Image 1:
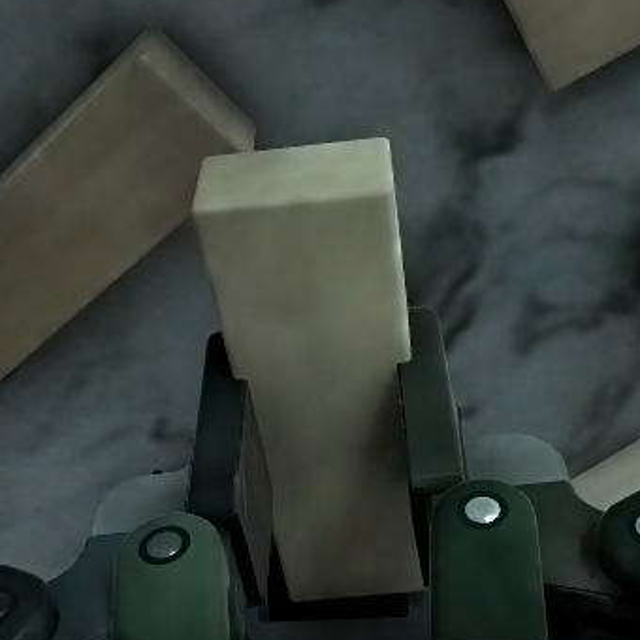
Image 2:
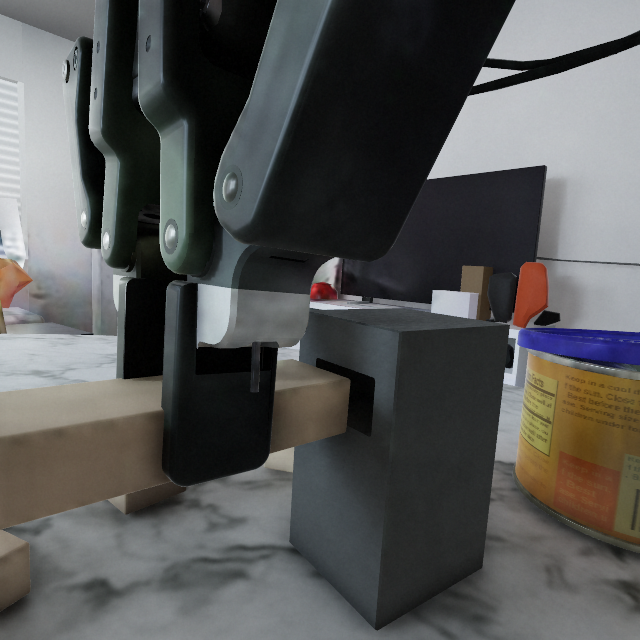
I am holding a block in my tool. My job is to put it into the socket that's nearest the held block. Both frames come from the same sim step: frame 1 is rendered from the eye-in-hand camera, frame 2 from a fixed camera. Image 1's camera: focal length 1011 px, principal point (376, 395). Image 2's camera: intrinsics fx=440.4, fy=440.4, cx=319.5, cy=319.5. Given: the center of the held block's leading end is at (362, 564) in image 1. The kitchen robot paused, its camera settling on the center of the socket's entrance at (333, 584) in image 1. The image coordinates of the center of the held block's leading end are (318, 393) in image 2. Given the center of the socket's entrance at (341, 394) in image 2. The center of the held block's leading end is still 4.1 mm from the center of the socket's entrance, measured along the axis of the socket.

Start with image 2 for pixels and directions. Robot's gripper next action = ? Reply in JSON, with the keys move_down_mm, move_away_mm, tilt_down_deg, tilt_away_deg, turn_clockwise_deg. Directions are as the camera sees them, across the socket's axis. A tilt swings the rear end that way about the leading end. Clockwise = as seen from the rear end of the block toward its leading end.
{"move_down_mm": 1.4, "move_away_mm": -5.1, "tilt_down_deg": -1, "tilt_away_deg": 6, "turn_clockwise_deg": -1}
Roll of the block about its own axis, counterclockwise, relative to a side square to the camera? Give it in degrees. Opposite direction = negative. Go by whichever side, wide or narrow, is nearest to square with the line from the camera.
-22.5
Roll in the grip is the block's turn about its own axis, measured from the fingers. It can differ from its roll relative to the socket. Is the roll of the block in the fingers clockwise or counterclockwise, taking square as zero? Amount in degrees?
clockwise, 1.4°
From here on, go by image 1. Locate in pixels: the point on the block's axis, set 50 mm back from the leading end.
(321, 333)
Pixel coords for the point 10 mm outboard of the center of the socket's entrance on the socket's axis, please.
(331, 545)
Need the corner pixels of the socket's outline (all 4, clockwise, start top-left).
(262, 553), (403, 548), (409, 616), (257, 622)
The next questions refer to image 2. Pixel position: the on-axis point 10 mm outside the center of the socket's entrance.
(311, 399)
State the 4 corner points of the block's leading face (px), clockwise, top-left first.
(292, 358), (352, 378), (347, 433), (289, 405)
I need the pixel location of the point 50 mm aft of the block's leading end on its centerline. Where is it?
(134, 427)
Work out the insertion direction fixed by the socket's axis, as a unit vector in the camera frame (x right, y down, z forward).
[0.81, -0.03, 0.59]
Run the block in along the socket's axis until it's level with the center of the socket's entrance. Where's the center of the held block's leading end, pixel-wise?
(330, 391)
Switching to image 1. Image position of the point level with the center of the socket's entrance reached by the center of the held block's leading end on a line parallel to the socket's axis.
(363, 580)
